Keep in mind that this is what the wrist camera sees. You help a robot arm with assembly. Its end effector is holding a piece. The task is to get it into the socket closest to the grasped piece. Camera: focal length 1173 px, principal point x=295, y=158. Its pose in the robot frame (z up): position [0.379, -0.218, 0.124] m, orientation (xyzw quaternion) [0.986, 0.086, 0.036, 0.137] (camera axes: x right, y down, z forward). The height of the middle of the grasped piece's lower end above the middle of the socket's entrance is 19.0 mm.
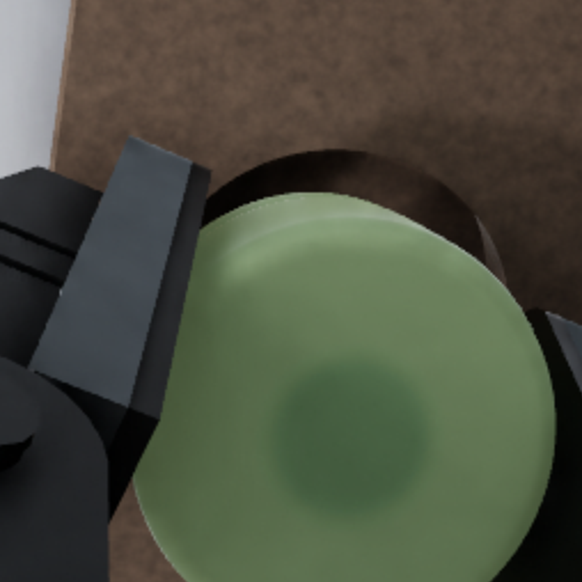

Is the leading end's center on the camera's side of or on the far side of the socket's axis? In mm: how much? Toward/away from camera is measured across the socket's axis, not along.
Camera's side, 4 mm
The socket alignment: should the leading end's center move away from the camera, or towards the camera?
Away
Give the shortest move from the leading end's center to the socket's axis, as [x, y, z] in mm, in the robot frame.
[3.9, -3.3, 0.0]
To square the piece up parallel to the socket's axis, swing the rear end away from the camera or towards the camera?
Away
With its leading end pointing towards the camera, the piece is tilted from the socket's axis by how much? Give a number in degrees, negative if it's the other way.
-12
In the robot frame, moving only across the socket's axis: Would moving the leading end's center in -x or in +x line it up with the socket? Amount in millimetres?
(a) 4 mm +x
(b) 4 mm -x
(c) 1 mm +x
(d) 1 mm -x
a
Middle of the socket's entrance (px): x=331, y=321
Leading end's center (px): x=309, y=374
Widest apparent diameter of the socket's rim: 357 px
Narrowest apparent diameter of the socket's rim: 327 px
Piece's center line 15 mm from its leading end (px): x=343, y=426
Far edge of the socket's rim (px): x=356, y=477
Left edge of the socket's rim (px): x=155, y=350
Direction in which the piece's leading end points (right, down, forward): [-0.14, -0.05, 0.99]
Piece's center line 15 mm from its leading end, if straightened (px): x=322, y=475
